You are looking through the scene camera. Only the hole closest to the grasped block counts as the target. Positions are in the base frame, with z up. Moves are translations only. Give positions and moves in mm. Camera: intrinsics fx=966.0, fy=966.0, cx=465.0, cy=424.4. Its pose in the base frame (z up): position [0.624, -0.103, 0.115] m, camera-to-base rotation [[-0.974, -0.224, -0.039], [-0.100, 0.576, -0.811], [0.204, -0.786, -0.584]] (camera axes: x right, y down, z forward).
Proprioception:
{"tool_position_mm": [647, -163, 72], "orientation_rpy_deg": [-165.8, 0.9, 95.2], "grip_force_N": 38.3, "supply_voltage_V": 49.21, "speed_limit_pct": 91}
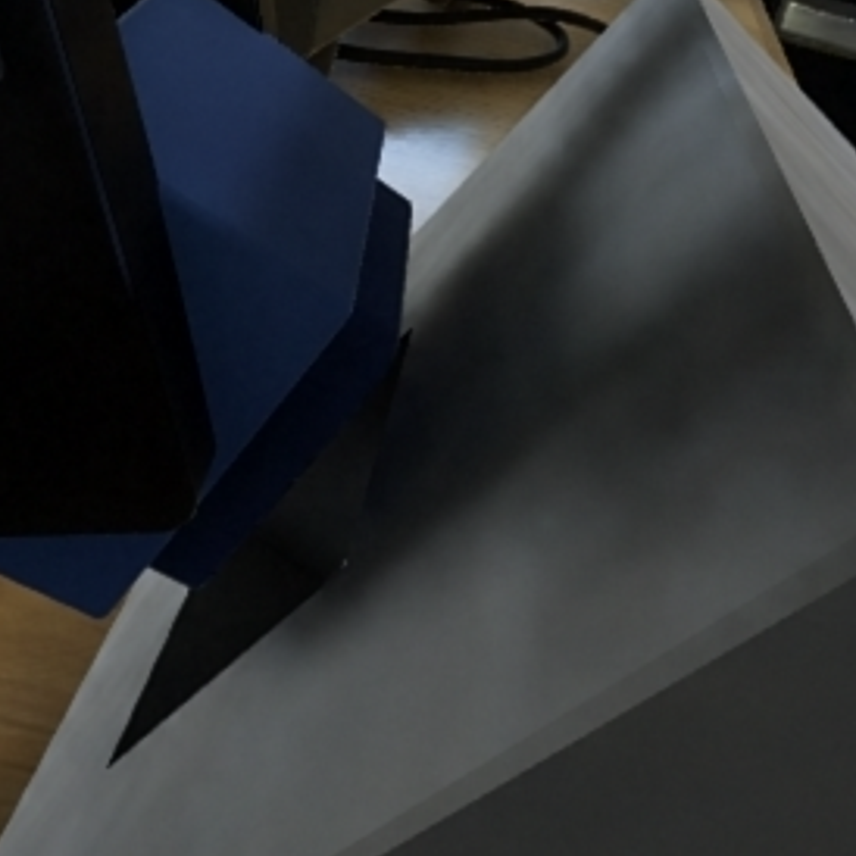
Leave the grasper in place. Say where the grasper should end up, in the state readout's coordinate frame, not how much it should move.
[647, -163, 72]

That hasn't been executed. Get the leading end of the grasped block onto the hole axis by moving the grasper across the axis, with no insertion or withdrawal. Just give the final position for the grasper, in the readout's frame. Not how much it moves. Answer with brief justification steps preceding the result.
Now at [647, -163, 72]
Move by [8, 0, -13]
x: 647 + 8 = 655
y: -163 + 0 = -163
z: 72 - 13 = 59
Final answer: [655, -163, 59]
